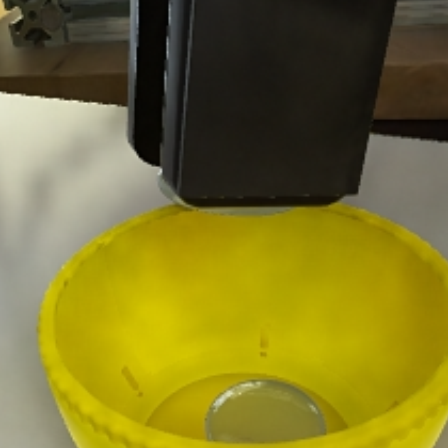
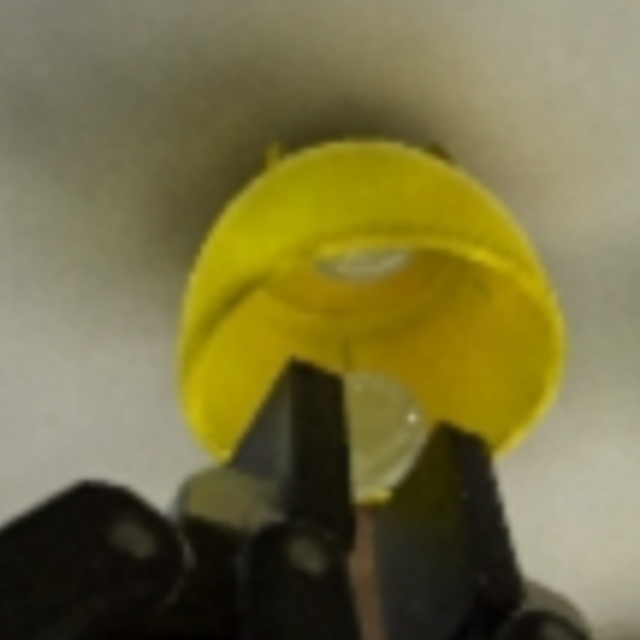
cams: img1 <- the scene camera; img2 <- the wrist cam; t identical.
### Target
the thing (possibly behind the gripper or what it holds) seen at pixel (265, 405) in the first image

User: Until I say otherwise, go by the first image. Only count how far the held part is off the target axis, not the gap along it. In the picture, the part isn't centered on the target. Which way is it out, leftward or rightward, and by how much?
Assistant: Leftward, 5.0 mm

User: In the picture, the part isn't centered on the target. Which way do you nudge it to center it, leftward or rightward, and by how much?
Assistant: Rightward, 5.0 mm

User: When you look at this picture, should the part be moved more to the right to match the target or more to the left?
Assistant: right

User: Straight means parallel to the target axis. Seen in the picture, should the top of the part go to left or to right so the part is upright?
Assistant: left

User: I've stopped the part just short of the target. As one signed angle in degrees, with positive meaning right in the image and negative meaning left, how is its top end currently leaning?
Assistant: 8°

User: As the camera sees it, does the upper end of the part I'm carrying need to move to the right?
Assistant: No

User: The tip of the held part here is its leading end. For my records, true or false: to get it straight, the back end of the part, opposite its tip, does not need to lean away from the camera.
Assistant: True

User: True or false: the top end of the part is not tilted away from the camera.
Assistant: False

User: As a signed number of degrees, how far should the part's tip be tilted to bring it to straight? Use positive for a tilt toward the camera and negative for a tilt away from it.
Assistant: -13°

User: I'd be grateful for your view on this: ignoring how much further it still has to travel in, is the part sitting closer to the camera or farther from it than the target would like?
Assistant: farther
